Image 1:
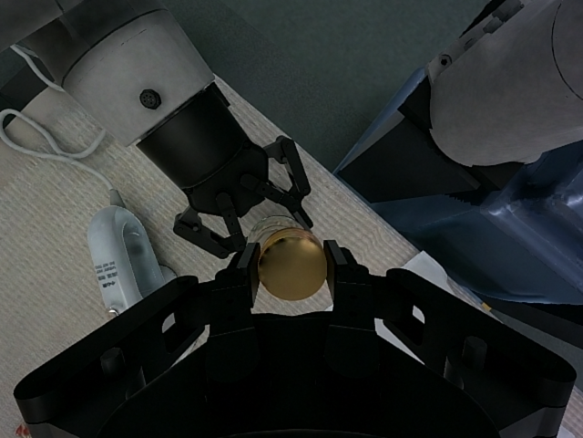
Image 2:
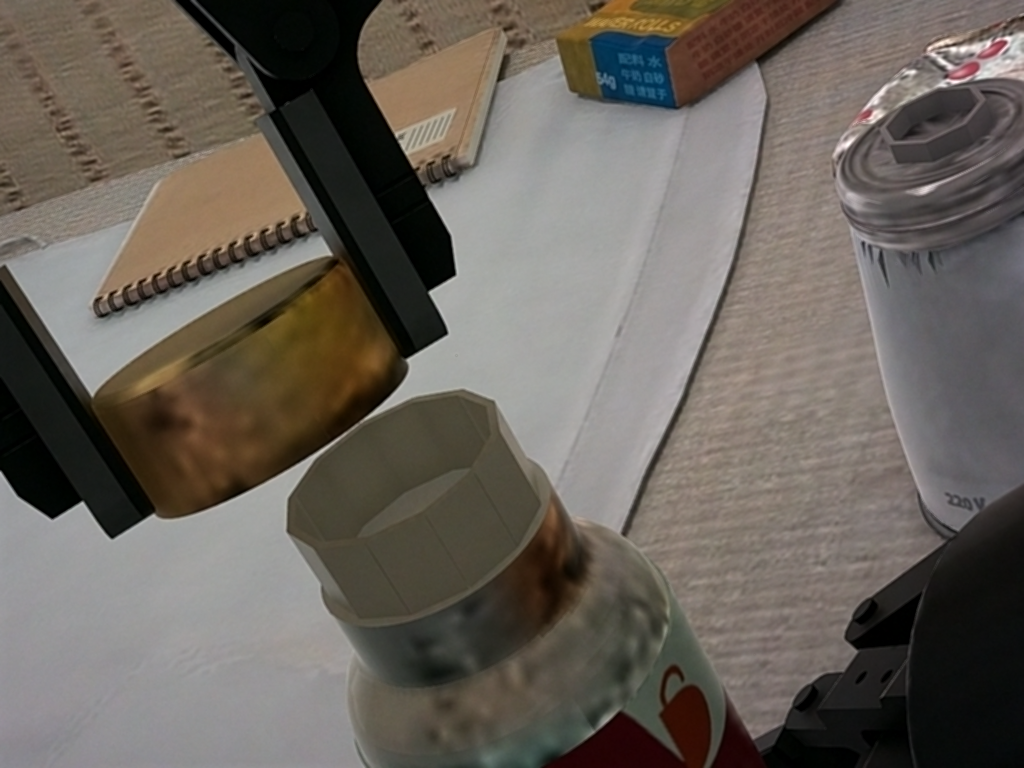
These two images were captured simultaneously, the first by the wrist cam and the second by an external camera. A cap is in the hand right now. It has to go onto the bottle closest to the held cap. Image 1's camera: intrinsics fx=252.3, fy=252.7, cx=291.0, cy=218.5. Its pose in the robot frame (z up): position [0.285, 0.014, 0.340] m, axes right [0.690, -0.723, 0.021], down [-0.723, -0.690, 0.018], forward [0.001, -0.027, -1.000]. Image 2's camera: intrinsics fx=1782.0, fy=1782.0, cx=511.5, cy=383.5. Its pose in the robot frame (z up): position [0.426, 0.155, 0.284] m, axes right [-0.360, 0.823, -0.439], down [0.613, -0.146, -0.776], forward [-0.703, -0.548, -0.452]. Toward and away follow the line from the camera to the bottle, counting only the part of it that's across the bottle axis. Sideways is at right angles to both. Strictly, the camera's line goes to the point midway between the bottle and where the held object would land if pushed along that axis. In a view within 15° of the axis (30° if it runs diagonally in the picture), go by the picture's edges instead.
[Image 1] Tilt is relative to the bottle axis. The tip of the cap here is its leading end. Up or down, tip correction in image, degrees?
Down 13.9°
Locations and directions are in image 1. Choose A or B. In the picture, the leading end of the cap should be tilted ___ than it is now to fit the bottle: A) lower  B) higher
A
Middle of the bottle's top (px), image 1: [276, 254]
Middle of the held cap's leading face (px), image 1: [292, 257]
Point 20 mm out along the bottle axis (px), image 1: [274, 259]
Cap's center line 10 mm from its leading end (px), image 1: [292, 264]
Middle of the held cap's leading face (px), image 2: [283, 439]
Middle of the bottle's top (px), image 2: [391, 465]
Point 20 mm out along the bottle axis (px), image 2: [323, 355]
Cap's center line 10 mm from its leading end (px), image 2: [246, 378]
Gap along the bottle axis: 12.4 mm
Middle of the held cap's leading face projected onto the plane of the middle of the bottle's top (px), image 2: [326, 505]
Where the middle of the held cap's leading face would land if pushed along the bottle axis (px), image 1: [292, 254]
